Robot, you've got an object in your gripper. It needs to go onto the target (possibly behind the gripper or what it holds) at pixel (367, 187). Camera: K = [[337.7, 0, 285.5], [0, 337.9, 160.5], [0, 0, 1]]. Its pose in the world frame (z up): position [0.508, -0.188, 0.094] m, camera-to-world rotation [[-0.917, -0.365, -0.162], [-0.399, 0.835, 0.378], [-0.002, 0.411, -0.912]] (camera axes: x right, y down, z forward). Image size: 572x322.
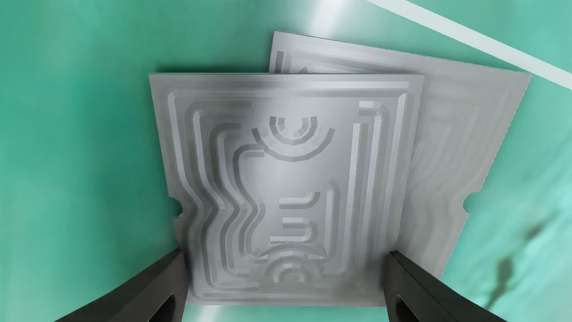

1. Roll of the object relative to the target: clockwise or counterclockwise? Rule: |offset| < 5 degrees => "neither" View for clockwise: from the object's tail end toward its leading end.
counterclockwise
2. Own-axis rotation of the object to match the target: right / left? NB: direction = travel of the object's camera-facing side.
right
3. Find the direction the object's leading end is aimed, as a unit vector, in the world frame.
[-0.01, -0.01, -1.00]
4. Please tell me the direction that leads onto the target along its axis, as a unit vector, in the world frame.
[0.00, 0.00, -1.00]
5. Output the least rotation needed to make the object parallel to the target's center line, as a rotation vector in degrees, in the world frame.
[1, 0, 0]
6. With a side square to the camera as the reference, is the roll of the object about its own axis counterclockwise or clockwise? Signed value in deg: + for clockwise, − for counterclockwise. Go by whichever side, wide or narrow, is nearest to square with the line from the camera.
-1
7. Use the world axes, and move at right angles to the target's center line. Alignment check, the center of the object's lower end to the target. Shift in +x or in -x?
-x
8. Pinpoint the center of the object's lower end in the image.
(286, 205)
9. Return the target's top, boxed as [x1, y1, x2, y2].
[239, 27, 535, 297]
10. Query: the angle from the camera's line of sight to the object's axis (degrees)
32 degrees
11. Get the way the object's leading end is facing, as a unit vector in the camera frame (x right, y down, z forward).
[0.01, -0.42, 0.91]
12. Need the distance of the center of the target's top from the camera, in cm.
10.6 cm
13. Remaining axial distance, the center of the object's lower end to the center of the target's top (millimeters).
2.7 mm
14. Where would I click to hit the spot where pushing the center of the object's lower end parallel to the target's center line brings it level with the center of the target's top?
(286, 201)
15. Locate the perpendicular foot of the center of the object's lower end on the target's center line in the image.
(369, 191)
